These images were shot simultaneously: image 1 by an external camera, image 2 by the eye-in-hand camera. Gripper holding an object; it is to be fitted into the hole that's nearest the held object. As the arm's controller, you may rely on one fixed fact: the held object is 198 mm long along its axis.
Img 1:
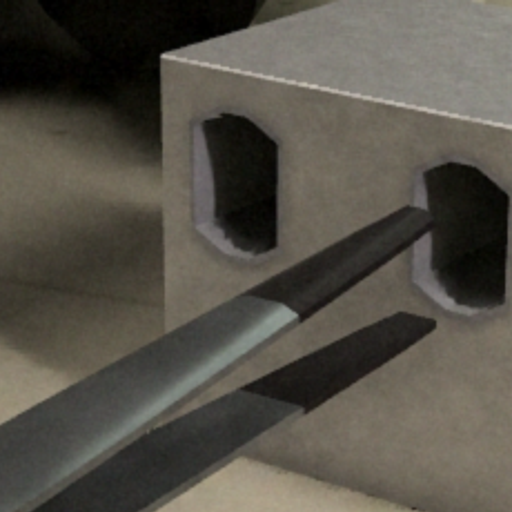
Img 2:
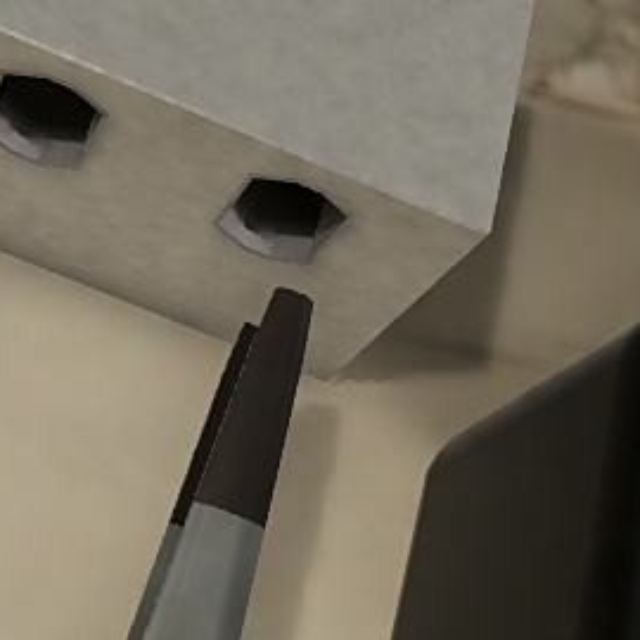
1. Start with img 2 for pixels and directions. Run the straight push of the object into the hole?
Not yet. Swing the object's back end 3.4° to the near side, pivoting on its leading end. Move the object 2.7 mm left. Then slide it straight in.
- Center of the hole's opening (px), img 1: [459, 239]
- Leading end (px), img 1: [417, 269]
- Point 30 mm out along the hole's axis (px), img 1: [321, 305]
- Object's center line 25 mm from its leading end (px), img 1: [294, 341]
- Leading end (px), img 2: [277, 313]
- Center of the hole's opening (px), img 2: [281, 220]
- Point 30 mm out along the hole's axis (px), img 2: [227, 415]
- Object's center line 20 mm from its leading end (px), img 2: [237, 452]
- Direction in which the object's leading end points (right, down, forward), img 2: [0.29, -0.83, 0.48]
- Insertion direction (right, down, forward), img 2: [0.27, -0.81, 0.53]
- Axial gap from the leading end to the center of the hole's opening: 13.9 mm
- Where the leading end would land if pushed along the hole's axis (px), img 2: [300, 226]
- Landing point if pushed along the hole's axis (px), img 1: [478, 240]
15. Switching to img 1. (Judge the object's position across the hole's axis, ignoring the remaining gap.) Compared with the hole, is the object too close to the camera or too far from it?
Too close
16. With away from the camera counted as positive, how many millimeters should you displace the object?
2.5 mm
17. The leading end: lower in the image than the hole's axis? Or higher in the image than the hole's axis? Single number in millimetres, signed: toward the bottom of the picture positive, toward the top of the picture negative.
1.1
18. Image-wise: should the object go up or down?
Up
